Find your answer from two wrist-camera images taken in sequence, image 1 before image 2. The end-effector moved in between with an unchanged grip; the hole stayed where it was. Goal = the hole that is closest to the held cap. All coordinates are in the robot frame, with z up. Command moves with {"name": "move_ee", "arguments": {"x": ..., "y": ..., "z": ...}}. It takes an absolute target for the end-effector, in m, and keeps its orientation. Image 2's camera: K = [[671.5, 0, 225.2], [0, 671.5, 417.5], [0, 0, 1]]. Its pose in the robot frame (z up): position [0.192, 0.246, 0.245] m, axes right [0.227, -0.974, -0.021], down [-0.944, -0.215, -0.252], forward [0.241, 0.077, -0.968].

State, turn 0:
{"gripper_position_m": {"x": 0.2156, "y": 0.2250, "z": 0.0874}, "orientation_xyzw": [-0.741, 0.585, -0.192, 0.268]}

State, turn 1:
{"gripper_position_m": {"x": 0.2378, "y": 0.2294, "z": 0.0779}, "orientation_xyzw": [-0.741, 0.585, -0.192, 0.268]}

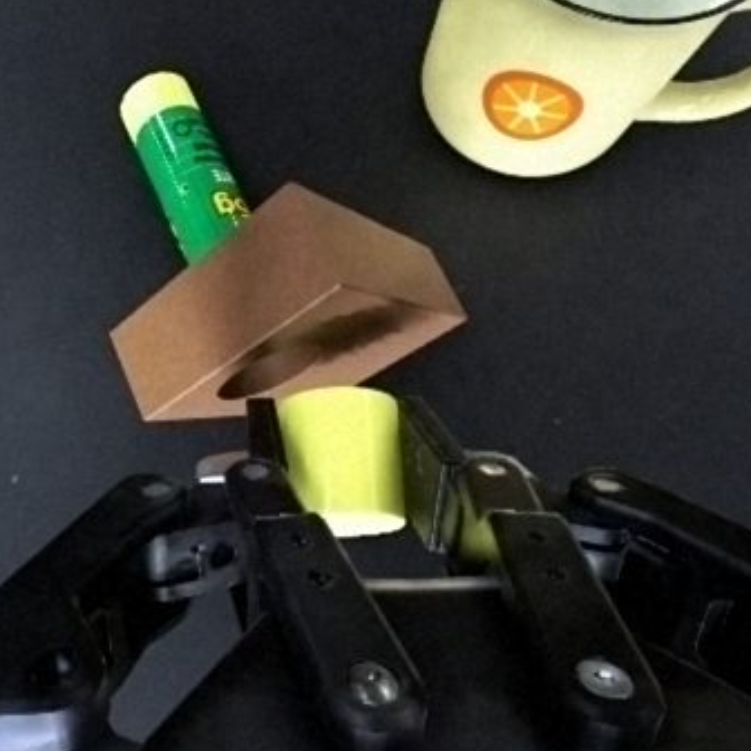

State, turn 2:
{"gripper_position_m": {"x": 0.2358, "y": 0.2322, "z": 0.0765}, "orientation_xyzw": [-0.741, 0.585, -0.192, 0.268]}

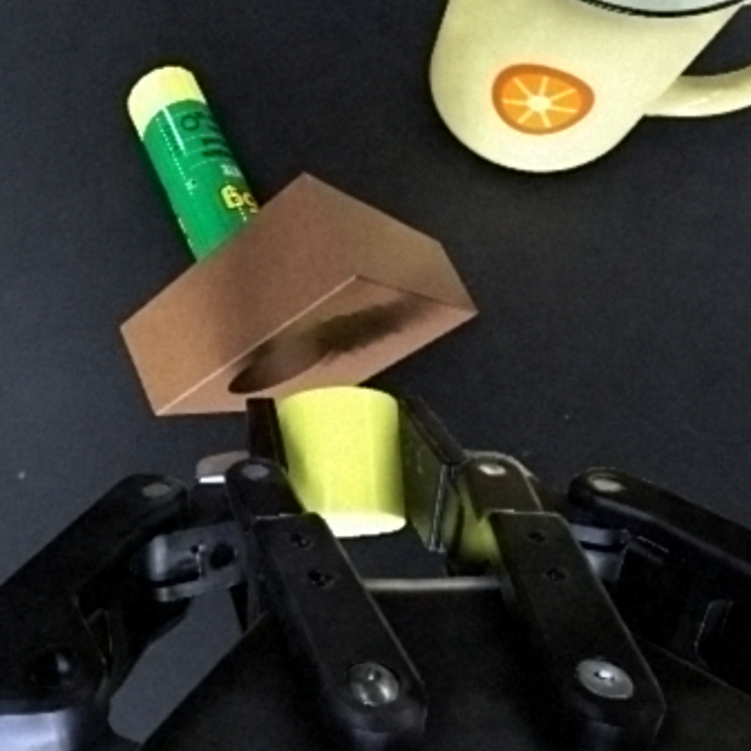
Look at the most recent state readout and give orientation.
[-0.741, 0.585, -0.192, 0.268]
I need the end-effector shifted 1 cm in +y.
{"name": "move_ee", "arguments": {"x": 0.2358, "y": 0.2422, "z": 0.0765}}
